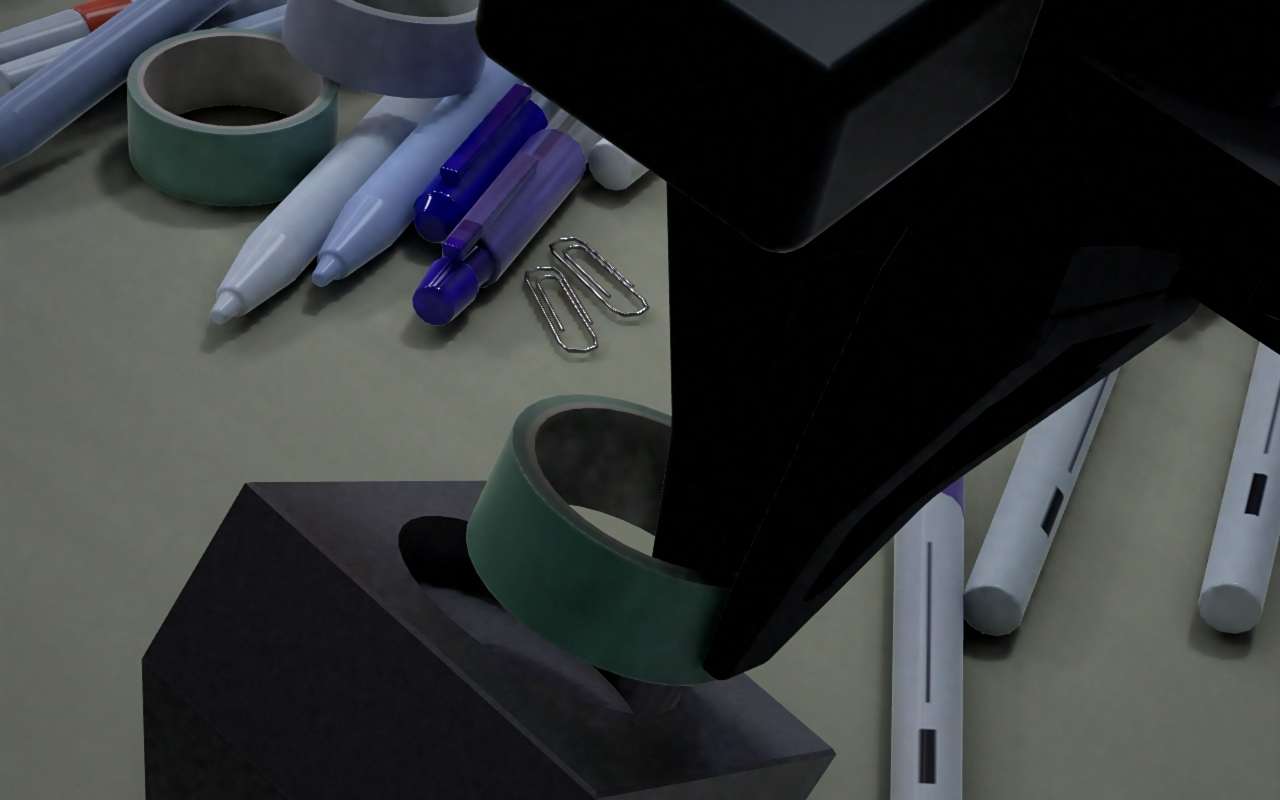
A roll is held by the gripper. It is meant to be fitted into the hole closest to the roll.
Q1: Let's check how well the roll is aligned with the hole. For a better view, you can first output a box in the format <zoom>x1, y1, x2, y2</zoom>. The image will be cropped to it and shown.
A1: <zoom>260, 250, 810, 800</zoom>
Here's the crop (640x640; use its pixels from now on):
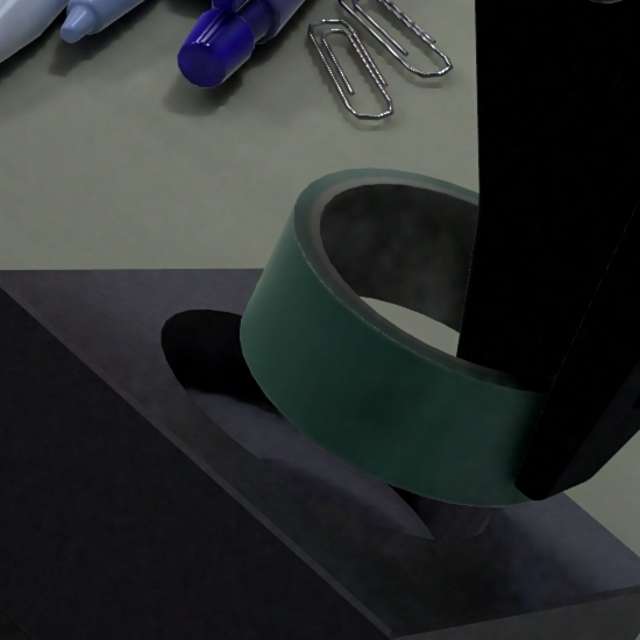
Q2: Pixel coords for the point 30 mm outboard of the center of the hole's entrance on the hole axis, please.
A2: (454, 220)
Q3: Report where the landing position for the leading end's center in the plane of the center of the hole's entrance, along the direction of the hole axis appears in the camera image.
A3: (361, 462)
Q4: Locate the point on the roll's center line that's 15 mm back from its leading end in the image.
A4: (457, 289)
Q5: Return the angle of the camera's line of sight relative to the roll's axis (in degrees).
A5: 60°
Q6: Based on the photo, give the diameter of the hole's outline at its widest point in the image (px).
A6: 379 px
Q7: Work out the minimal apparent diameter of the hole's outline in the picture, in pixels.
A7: 130 px
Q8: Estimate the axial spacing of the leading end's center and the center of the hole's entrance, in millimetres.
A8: 10.9 mm
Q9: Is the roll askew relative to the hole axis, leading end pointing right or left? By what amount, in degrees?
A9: Right, 5°
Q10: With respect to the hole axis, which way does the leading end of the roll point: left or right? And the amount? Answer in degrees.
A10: Right, 5°
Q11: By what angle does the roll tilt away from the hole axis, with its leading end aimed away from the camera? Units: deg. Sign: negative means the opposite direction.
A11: 11
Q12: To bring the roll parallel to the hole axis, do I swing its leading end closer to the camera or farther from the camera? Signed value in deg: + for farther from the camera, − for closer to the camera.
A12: -11
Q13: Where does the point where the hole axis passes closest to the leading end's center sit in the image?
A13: (372, 349)
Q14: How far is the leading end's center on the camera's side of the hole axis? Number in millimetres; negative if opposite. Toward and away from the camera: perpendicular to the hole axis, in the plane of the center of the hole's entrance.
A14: 5.6
